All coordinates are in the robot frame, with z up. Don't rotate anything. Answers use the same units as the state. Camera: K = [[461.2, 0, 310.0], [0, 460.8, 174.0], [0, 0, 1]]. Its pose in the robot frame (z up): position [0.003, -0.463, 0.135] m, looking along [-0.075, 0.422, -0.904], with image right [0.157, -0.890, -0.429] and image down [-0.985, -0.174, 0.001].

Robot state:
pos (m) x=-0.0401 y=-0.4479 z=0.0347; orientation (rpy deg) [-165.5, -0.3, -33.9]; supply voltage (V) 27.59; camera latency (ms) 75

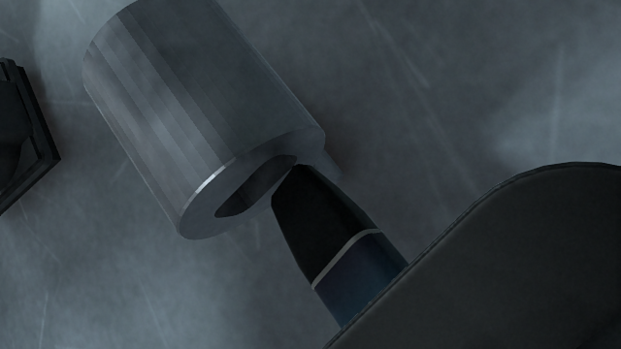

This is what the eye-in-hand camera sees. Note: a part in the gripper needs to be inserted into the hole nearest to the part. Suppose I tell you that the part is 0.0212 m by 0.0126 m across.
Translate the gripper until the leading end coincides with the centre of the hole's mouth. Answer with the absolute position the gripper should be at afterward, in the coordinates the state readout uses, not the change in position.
x=-0.0423 y=-0.4425 z=0.0412
